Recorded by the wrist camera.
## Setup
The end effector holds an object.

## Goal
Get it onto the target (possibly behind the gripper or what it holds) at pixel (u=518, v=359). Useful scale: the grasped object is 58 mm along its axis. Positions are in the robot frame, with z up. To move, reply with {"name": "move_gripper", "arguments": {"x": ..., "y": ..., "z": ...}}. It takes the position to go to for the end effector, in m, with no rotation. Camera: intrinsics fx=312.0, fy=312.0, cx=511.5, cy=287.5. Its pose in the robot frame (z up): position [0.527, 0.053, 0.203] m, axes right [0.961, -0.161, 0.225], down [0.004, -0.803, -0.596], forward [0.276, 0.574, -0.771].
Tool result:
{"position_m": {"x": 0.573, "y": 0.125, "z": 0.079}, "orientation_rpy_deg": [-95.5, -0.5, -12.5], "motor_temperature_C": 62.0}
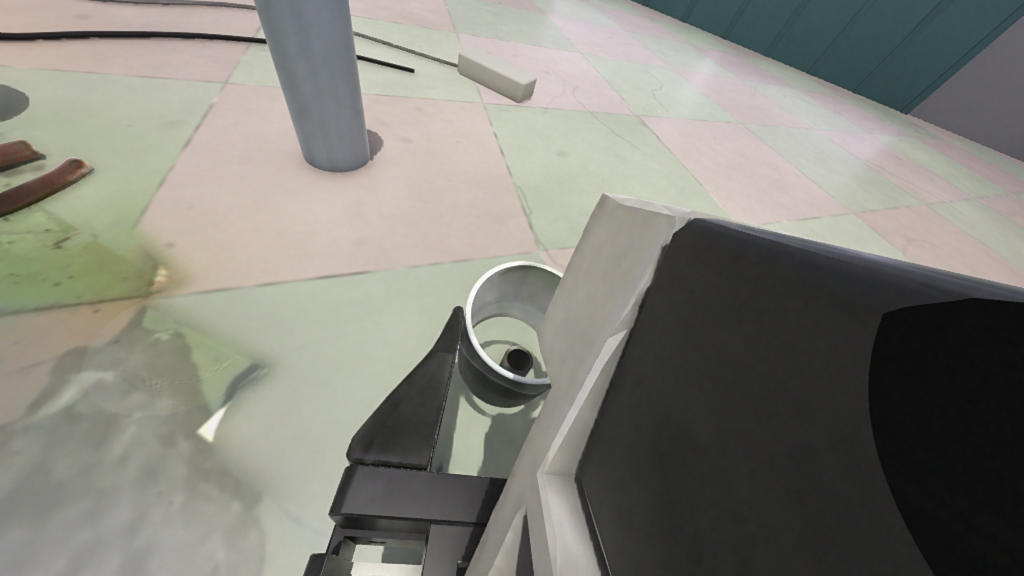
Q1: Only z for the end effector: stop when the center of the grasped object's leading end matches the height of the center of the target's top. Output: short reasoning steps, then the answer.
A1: Now at {"x": 0.573, "y": 0.125, "z": 0.079}
Move by {"x": 0.000, "y": 0.000, "z": -0.006}
x: 0.573 + 0.000 = 0.573
y: 0.125 + 0.000 = 0.125
z: 0.079 - 0.006 = 0.073
So: {"name": "move_gripper", "arguments": {"x": 0.573, "y": 0.125, "z": 0.073}}

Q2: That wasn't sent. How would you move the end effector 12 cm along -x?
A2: {"name": "move_gripper", "arguments": {"x": 0.453, "y": 0.125, "z": 0.079}}
